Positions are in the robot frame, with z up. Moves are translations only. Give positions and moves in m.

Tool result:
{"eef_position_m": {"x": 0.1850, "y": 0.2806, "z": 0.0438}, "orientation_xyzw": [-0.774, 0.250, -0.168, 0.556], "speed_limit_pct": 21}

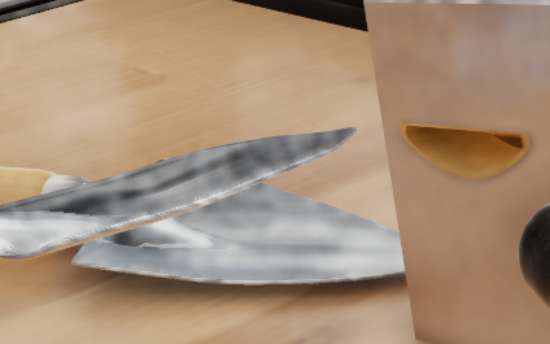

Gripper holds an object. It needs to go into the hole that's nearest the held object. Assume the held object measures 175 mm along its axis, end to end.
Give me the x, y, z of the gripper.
{"x": 0.1850, "y": 0.2806, "z": 0.0438}

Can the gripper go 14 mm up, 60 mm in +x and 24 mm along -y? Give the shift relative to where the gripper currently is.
{"x": 0.0600, "y": -0.0240, "z": 0.0140}

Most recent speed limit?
21%
